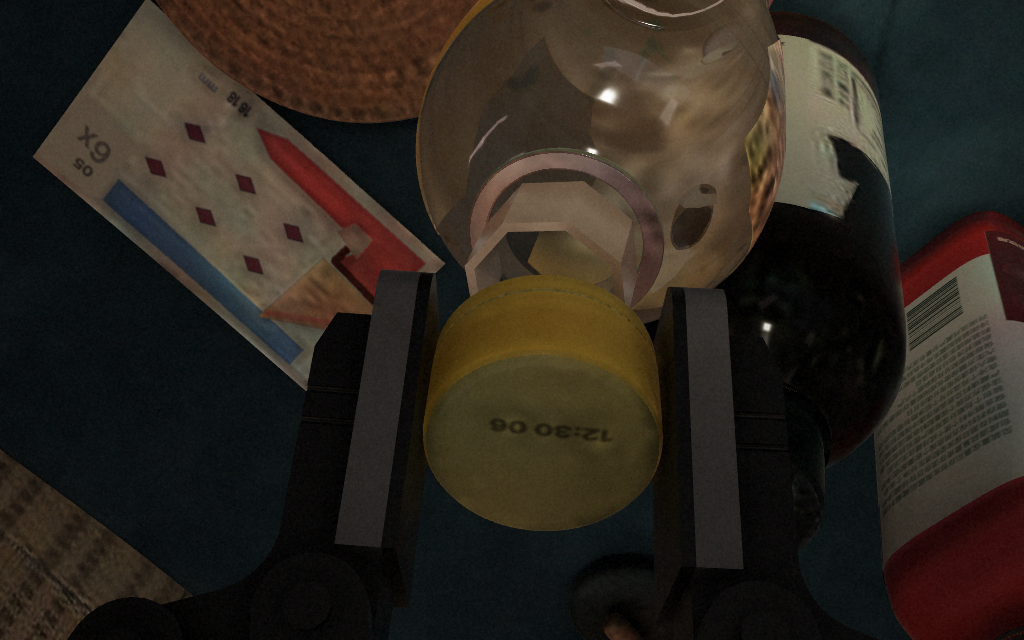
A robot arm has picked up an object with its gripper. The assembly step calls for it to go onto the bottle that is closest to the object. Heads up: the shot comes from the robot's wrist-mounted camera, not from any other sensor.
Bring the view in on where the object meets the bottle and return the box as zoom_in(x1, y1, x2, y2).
zoom_in(380, 130, 750, 500)
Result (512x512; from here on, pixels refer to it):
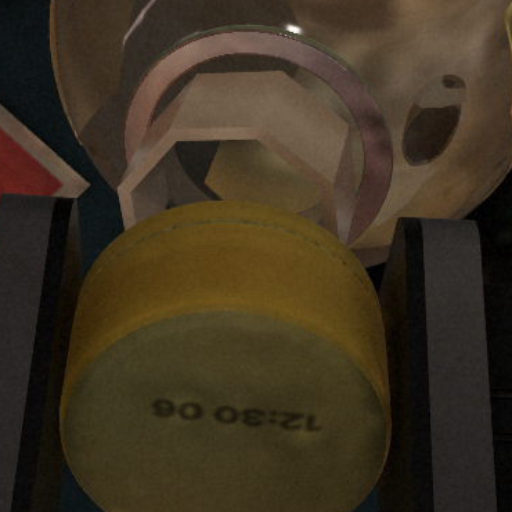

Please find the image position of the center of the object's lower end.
(228,326)

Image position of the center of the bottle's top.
(228,225)

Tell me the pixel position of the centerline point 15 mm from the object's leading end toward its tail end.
(224,427)

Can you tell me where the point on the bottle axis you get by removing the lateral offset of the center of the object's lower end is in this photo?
(199,307)

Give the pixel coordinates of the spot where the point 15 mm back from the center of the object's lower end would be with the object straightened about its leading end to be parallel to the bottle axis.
(196,421)

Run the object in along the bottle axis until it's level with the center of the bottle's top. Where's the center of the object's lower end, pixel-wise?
(255,244)

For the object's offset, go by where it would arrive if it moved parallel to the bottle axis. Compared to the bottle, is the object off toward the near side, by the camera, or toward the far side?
Toward the far side, 1.1 mm.

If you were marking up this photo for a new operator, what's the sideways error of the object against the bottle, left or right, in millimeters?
Right, 3.3 mm

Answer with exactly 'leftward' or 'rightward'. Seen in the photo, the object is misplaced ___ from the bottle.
rightward

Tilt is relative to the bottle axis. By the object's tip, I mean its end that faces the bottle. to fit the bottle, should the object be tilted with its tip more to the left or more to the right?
right

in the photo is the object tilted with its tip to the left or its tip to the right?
left
